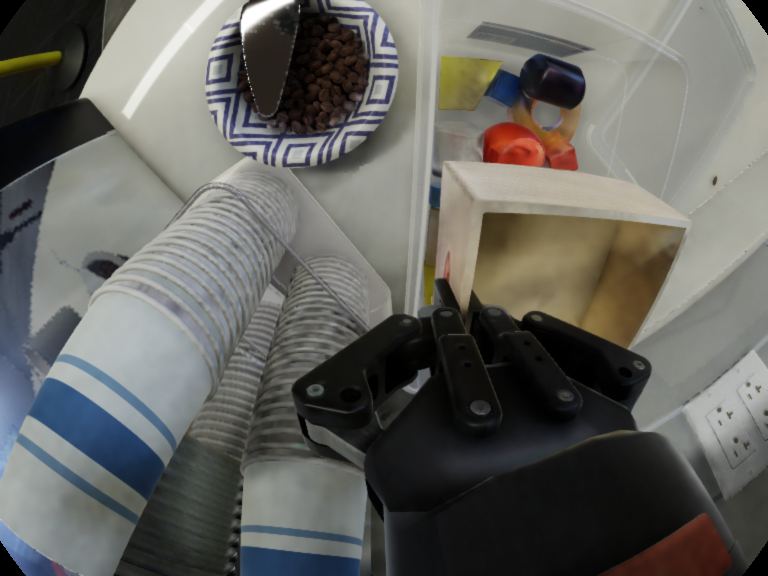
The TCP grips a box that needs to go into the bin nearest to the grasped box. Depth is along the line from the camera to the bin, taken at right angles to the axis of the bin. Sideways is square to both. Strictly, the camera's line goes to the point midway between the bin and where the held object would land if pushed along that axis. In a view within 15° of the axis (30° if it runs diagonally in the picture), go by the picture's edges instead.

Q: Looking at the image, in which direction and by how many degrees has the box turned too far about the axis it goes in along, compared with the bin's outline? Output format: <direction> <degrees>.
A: counterclockwise 1.9
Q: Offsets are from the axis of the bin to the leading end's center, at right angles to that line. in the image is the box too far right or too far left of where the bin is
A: too far left
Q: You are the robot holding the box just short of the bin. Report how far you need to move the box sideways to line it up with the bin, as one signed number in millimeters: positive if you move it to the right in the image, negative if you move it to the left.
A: +17 mm
